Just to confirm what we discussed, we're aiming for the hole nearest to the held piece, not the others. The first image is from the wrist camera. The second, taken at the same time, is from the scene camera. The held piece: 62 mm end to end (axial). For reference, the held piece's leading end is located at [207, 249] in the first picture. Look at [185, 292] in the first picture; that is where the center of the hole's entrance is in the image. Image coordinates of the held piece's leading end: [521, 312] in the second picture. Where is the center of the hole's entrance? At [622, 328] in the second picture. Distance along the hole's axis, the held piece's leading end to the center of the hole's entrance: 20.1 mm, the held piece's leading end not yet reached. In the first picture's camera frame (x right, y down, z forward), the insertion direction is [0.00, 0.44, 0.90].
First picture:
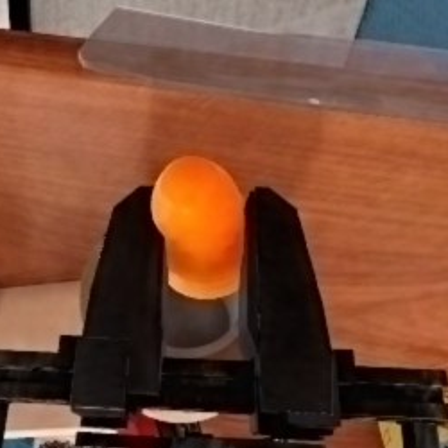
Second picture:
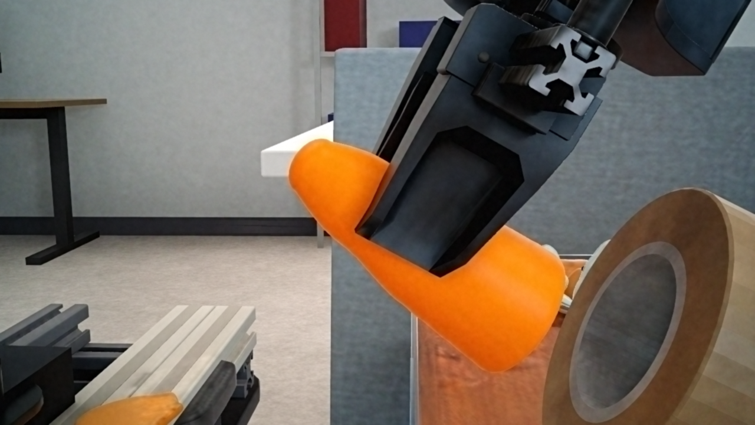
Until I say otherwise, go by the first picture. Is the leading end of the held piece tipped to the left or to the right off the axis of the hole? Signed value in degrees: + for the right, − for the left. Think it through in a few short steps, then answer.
Leading end at [207, 249]
50 mm back along its center line: [188, 188]
If it were straight, that would be at [225, 160]
The difference has a component of 32.1 px to the left
At about 4.64 px/mm, that's 32.1 / 4.64 = 6.9 mm
Its back end leans asin(6.9 / 50) = 8° that way, so its leading end points to the right
Answer: 8
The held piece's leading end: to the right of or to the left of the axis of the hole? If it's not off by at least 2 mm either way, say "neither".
Right
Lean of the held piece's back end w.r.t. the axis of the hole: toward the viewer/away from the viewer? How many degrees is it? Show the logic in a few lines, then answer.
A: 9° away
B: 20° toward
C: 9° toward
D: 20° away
Leading end at [207, 249]
50 mm back along its center line: [188, 188]
If it were straight, that would be at [225, 160]
The difference has a component of 30.8 px toward the viewer
At about 3.99 px/mm, that's 30.8 / 3.99 = 7.7 mm
Its back end leans asin(7.7 / 50) = 9° that way, so its leading end points away from the viewer
Answer: C
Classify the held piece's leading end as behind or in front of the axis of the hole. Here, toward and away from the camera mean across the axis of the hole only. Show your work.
The first picture: leading end at [207, 249], hole at [185, 292]
The second picture: leading end at [521, 312], hole at [622, 328]
Let g be the gap along the axis, d the offset away from the first picture's camera, and s the offset to the right in the first picture
s ≈ 4.6 mm
In the first picture it looks 13.7 mm out along the axis: 0.32 g + 0.95 d - 0.04 s = 13.7
In the second picture it looks 20.9 mm out along the axis: 0.91 g + 0.11 d + 0.41 s = 20.9
Solving: g = 19.9 mm, d = 7.9 mm
Answer: Behind
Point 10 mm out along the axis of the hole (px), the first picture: [186, 282]
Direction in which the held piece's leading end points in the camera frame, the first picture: [0.16, 0.32, 0.93]
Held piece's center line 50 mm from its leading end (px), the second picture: [337, 198]
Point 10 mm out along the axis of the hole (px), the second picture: [582, 309]
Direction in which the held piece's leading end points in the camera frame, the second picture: [0.82, 0.51, 0.26]
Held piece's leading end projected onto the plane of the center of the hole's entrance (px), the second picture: [598, 349]
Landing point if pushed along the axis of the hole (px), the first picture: [203, 272]
